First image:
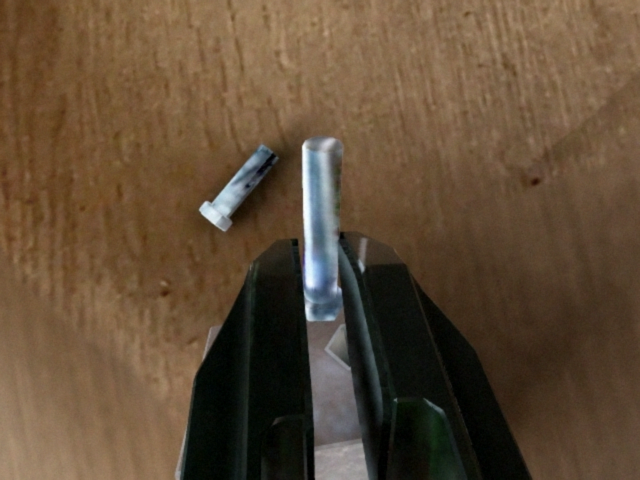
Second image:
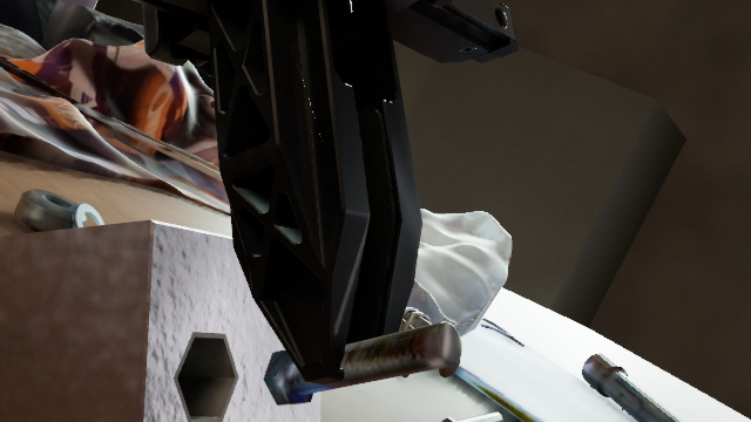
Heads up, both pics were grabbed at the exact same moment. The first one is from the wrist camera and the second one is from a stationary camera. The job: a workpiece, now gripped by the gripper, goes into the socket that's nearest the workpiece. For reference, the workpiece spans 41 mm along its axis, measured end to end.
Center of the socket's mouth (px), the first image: (363, 342)
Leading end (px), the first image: (319, 306)
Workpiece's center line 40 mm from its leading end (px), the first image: (323, 147)
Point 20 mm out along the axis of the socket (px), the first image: (350, 272)
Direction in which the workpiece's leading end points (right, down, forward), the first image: [-0.02, 0.82, 0.57]
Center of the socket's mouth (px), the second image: (207, 377)
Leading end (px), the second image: (284, 378)
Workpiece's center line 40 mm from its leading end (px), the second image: (446, 343)
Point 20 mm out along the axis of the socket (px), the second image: (291, 378)
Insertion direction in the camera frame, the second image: [-0.87, 0.09, 0.49]
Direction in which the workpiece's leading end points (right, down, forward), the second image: [-0.75, 0.27, 0.61]
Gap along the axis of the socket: 12 mm
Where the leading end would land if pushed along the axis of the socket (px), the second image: (235, 378)
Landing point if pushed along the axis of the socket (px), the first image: (329, 348)
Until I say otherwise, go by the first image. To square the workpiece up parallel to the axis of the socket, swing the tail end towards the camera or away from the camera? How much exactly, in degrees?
Away, 9.5 degrees
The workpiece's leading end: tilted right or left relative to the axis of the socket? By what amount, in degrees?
Left, 10.7 degrees
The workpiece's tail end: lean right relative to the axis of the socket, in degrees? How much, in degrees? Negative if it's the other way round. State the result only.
10.7
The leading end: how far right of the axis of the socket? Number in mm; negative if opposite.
-8
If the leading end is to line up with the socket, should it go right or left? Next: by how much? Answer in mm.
Right, 8 mm
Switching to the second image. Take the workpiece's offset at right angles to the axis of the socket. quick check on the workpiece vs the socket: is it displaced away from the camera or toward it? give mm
away from the camera, 8 mm
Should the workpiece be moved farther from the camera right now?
No
